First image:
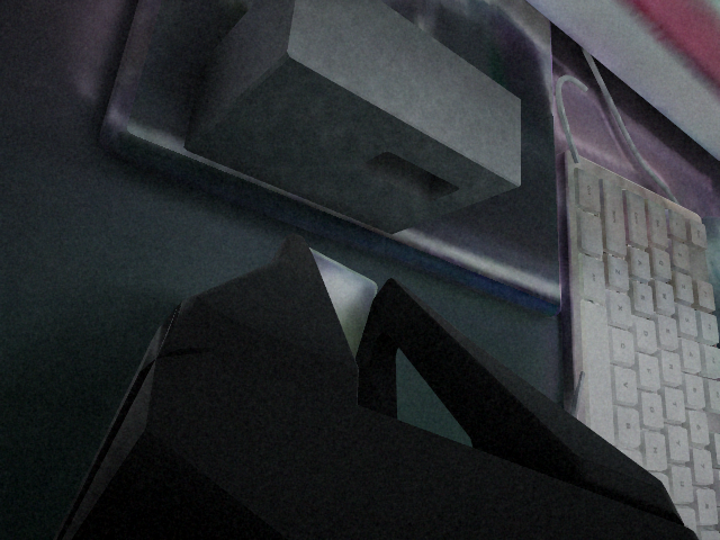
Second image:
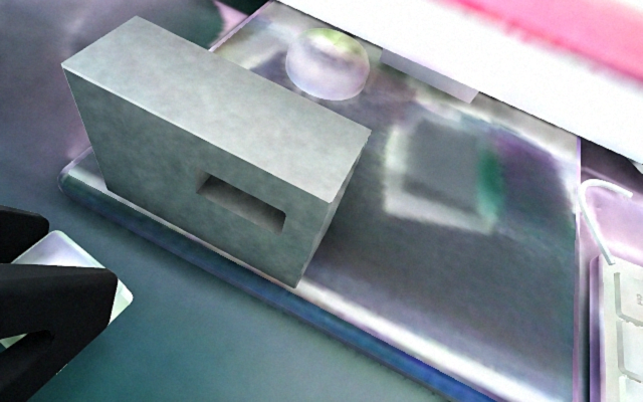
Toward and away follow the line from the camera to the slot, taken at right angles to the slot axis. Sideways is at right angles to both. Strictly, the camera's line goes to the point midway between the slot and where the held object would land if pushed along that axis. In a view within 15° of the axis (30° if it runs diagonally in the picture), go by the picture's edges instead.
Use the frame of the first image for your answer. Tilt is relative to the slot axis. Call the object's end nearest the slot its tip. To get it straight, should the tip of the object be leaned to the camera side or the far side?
Lean it 2° to the camera side.
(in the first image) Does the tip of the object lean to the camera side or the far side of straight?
It leans to the far side, by 2°.
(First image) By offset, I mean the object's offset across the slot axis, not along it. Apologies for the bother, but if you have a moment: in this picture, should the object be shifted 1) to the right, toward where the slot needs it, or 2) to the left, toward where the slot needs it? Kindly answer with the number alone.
1
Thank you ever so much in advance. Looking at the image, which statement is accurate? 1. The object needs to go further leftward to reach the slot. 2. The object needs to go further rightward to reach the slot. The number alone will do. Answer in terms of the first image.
2
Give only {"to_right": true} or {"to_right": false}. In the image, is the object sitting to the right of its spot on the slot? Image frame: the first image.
{"to_right": false}
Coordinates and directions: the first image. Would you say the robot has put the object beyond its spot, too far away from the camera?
No
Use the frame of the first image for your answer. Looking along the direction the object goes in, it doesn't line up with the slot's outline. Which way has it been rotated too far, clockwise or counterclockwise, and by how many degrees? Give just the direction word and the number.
counterclockwise 6
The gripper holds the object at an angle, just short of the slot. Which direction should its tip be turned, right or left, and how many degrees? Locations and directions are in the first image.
Left, 12 degrees
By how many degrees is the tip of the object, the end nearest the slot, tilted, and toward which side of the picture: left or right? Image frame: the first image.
12° to the right
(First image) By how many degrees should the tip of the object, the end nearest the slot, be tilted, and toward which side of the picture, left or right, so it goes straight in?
12° to the left
